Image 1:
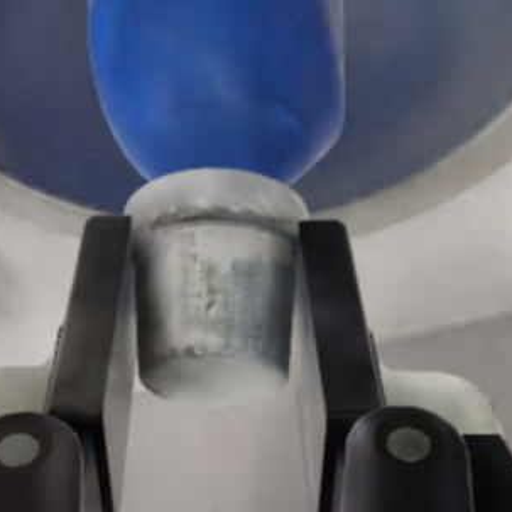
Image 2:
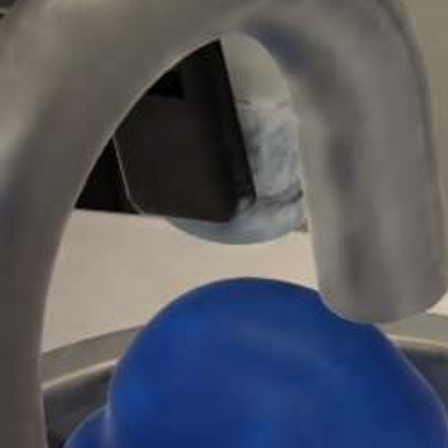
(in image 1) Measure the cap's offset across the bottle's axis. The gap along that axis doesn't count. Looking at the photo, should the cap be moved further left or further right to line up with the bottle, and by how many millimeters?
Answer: Further left, 0.8 mm

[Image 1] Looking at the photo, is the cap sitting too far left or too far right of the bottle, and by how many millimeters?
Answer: Too far right, 0.8 mm

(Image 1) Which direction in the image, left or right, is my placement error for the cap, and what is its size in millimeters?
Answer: Right, 0.8 mm

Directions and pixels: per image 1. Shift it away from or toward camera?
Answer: Away

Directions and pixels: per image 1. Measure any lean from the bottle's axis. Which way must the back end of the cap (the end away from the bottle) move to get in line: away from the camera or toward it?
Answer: Toward it

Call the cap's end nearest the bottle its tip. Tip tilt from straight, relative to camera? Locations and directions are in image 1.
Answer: 12° toward the camera.

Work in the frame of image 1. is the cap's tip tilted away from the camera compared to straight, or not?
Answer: no
